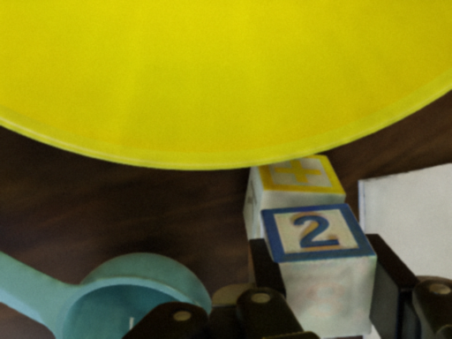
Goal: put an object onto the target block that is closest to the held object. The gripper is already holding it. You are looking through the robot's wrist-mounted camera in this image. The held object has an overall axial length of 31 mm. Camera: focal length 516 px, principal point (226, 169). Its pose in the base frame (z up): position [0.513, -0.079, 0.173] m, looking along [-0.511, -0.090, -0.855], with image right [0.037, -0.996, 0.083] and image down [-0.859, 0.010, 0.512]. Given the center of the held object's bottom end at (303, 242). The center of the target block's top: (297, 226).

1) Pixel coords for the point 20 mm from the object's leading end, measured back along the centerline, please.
(316, 279)
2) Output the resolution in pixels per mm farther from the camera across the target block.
2.2
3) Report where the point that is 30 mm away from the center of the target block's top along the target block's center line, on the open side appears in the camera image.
(317, 286)
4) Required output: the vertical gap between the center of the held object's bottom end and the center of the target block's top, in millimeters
6
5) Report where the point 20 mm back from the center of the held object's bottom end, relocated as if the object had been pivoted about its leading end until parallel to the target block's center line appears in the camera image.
(317, 283)
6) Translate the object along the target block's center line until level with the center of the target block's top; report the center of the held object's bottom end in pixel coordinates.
(300, 231)
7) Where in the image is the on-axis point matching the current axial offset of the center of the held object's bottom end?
(301, 237)
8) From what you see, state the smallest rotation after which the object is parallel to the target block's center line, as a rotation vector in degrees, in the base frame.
[2, -5, 0]
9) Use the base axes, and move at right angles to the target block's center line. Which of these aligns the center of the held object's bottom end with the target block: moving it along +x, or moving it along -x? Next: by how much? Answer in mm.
2 mm +x
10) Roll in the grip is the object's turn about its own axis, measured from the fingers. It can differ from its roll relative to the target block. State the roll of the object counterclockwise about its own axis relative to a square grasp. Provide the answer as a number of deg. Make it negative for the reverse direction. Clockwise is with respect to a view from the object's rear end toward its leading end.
3
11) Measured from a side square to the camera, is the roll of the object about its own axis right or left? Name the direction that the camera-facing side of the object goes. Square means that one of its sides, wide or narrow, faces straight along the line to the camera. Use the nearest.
right
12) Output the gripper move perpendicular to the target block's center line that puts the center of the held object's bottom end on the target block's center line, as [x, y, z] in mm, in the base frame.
[2.0, 1.2, 0.0]
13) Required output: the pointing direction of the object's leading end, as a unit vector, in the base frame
[-0.08, -0.03, -1.00]
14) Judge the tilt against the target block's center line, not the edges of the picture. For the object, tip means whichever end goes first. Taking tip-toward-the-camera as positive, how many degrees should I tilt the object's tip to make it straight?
5 degrees
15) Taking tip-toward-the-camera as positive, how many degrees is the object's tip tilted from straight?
-5 degrees
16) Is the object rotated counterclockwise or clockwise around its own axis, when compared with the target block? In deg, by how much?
10° counterclockwise
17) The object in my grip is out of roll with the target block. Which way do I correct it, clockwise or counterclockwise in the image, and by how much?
Clockwise, by 10°.
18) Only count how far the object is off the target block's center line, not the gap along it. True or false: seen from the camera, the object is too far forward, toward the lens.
False
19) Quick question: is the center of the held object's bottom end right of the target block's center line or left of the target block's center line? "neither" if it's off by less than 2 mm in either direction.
neither
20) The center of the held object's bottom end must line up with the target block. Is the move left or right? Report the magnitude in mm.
0 mm
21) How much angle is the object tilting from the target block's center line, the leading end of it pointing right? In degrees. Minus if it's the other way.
0
